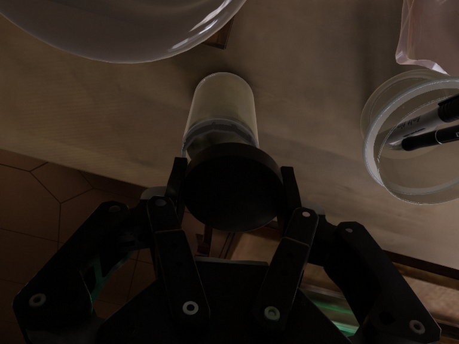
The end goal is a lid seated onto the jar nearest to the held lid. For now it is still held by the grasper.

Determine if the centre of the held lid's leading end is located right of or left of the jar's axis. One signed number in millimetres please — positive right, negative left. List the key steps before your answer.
Leading end at (233, 182), jar at (219, 163)
Gap along the axis ≈ 23.8 mm
Pushed straight on, it lands at (234, 158)
Its miss has a component of 15.0 px right
Scale that way ≈ 1.69 px/mm
Offset = 15.0 / 1.69 = 8.9 mm
Final answer: 8.9
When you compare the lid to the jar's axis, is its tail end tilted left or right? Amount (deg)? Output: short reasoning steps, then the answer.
Leading end at (233, 182)
10 mm back along its center line: (233, 194)
If it were straight, that would be at (233, 193)
The difference has a component of 0.1 px right
At about 1.95 px/mm, that's 0.1 / 1.95 = 0.1 mm
Its tail end leans asin(0.1 / 10) = 1° that way, so its leading end points left
Final answer: Right, 1°
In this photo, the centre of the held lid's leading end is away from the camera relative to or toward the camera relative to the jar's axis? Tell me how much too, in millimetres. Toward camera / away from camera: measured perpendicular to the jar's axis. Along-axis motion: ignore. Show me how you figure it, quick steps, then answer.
Leading end at (233, 182), jar at (219, 163)
Gap along the axis ≈ 23.8 mm
Pushed straight on, it lands at (234, 158)
Its miss has a component of 6.3 px toward the camera
Scale that way ≈ 1.43 px/mm
Offset = 6.3 / 1.43 = 4.4 mm
Final answer: Toward, 4.4 mm
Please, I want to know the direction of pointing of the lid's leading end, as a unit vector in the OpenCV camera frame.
[0.03, -0.59, 0.80]
